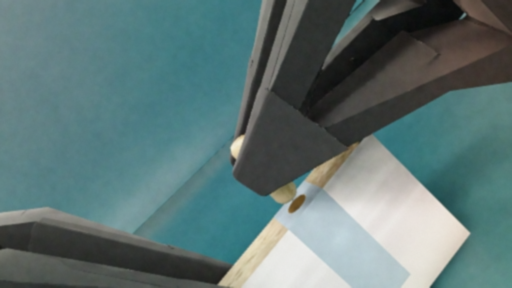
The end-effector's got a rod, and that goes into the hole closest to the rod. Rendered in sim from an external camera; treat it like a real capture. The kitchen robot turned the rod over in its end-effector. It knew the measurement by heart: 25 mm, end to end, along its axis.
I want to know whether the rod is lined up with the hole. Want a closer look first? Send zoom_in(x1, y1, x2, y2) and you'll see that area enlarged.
zoom_in(200, 90, 350, 240)
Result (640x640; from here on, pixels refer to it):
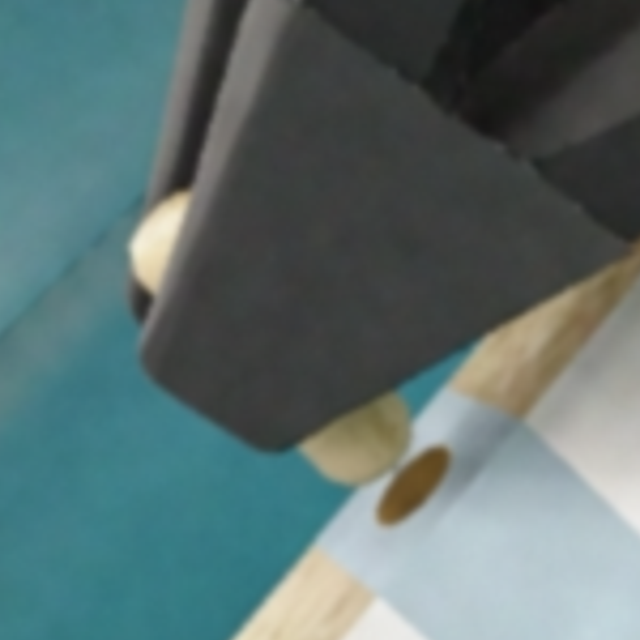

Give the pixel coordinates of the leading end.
[376, 451]

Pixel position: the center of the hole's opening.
[413, 485]

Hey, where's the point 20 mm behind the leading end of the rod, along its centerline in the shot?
[210, 270]

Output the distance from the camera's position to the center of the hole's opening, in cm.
15.7 cm

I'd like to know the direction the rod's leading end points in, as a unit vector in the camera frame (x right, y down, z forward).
[0.61, 0.67, 0.42]

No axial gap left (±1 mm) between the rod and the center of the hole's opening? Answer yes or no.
no

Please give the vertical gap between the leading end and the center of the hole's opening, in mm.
6.8 mm

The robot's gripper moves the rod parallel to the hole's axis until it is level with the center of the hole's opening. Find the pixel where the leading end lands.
[441, 508]

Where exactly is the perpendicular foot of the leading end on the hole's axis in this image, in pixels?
[351, 431]

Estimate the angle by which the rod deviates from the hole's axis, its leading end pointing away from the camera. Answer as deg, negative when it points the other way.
11

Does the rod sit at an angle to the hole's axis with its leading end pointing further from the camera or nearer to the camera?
further

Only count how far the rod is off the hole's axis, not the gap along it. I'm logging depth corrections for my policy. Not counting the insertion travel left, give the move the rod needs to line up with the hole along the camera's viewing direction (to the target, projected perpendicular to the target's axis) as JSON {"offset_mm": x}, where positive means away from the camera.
{"offset_mm": 6.7}

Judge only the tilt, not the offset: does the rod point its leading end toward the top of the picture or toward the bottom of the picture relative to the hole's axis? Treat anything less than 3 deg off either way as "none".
down

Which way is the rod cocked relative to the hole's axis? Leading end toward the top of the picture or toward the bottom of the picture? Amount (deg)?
down, 5 deg
